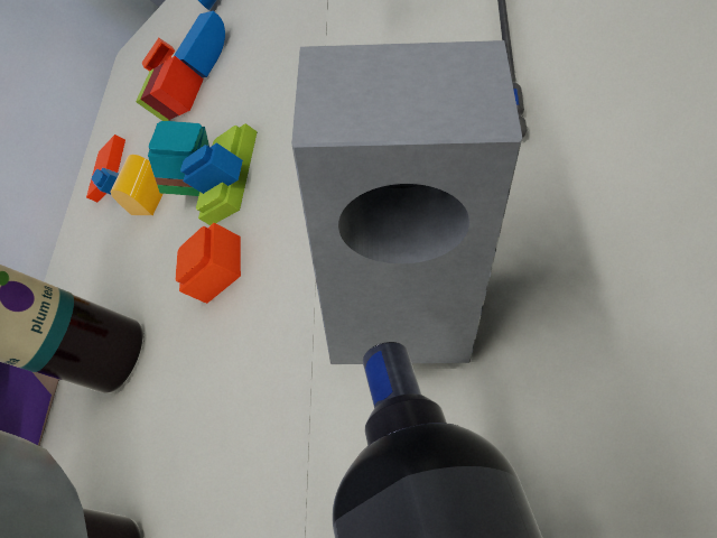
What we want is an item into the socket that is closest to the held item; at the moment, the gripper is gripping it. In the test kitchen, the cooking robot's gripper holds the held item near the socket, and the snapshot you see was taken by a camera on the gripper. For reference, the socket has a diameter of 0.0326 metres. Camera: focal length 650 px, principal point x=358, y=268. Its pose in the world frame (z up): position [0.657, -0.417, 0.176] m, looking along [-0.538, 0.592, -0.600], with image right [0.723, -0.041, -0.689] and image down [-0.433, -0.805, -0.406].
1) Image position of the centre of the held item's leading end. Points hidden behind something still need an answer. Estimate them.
x=384, y=355
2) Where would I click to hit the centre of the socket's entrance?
x=403, y=227
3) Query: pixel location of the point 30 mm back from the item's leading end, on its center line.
x=421, y=482
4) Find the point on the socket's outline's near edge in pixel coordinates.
x=403, y=183
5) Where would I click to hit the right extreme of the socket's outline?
x=469, y=224
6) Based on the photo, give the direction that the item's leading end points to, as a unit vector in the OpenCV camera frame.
[-0.20, -0.71, 0.67]
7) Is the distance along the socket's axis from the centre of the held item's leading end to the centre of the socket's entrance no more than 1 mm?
no
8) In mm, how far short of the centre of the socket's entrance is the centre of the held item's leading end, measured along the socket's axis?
34.9 mm
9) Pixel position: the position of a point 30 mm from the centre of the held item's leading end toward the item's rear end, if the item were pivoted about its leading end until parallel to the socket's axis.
x=387, y=494
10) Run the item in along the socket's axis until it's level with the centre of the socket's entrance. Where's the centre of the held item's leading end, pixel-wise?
x=382, y=229
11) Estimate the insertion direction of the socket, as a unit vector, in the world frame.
[0.07, 1.00, 0.00]
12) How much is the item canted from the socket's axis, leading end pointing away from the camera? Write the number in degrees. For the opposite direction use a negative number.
9.0
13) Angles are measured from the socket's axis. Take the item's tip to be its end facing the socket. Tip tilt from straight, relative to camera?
9.0° away from the camera.
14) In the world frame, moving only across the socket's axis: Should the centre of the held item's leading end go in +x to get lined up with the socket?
yes
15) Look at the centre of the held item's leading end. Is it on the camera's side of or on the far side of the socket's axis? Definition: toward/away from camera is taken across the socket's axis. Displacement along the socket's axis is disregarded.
far side
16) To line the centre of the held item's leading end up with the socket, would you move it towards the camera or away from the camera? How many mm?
towards, 0.8 mm
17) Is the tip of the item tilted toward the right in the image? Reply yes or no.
no
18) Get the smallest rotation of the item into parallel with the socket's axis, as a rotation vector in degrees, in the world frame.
[-1, 0, -15]
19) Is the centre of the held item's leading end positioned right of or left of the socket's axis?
left
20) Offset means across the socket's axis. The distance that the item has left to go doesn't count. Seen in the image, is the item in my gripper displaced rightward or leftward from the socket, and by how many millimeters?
Leftward, 5.3 mm
